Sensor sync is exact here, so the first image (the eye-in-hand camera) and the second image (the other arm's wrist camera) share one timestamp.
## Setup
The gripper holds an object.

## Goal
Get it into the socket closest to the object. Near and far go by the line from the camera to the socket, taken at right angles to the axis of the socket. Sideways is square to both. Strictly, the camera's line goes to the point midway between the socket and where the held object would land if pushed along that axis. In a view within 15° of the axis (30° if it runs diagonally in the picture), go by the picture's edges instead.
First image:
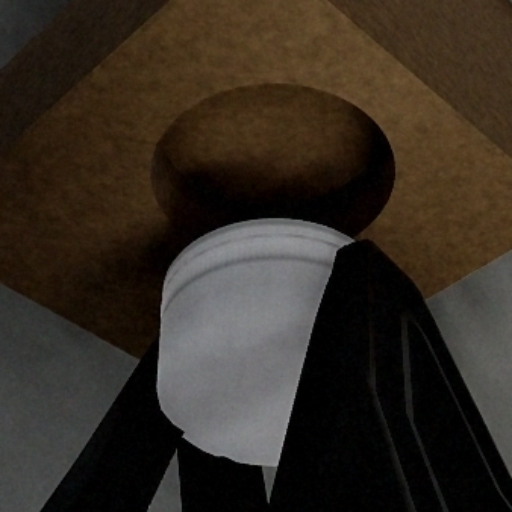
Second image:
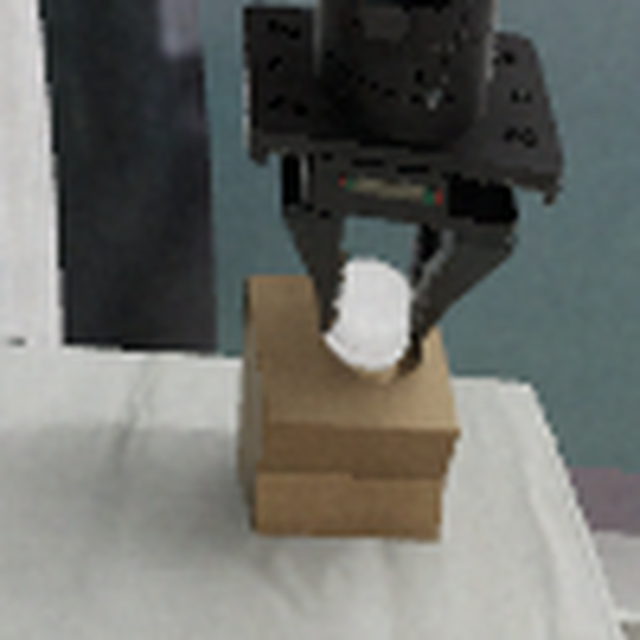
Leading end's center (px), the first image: [273, 293]
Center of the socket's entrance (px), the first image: [272, 178]
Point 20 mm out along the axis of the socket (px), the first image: [274, 282]
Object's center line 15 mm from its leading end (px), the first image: [275, 377]
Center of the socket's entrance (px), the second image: [377, 342]
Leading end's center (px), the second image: [364, 333]
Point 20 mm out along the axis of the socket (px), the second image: [384, 300]
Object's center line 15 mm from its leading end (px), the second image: [370, 302]
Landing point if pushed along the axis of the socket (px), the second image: [359, 358]
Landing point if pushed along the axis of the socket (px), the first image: [272, 232]
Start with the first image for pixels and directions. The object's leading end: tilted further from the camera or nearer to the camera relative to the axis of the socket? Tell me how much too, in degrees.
0°
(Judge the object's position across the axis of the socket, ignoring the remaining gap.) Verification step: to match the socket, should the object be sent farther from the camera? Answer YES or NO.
NO
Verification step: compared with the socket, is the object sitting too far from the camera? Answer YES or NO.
YES
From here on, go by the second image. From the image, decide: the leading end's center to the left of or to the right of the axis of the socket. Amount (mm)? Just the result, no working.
5.3 mm left
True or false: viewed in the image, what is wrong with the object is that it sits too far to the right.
False
